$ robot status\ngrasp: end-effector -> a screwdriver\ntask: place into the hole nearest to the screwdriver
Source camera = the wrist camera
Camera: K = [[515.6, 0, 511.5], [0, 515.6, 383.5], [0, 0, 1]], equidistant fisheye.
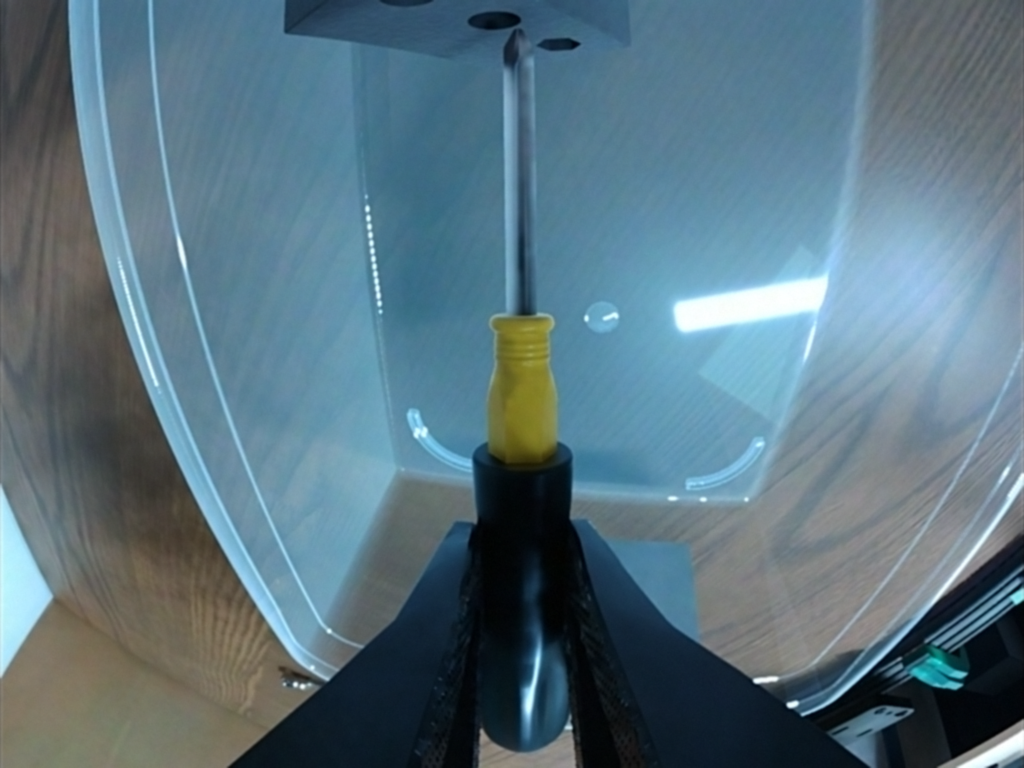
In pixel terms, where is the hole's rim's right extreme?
(521, 20)

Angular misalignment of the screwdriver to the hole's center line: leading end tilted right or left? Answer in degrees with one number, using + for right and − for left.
1

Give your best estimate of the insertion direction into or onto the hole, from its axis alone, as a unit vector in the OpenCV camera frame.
[-0.03, -0.95, -0.32]

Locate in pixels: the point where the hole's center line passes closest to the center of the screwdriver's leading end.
(494, 36)

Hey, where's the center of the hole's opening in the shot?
(494, 21)

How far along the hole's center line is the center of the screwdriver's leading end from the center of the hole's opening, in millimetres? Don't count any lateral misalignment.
3 mm

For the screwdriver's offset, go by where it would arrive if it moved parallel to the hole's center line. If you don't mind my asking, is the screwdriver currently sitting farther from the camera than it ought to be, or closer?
closer

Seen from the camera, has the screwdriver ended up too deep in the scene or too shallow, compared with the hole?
Too shallow

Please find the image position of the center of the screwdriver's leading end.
(518, 28)

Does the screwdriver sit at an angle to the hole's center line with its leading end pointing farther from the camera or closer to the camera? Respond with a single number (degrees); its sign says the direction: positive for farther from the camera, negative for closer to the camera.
5

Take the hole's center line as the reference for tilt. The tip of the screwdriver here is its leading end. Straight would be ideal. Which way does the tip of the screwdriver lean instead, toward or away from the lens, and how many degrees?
Away from the lens, 5°

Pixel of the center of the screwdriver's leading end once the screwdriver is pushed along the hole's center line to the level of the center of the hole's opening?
(517, 13)

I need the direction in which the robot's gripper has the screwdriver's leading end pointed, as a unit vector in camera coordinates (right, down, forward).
[-0.01, -0.97, -0.23]

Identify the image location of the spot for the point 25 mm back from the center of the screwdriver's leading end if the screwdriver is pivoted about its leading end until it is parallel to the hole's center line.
(522, 171)
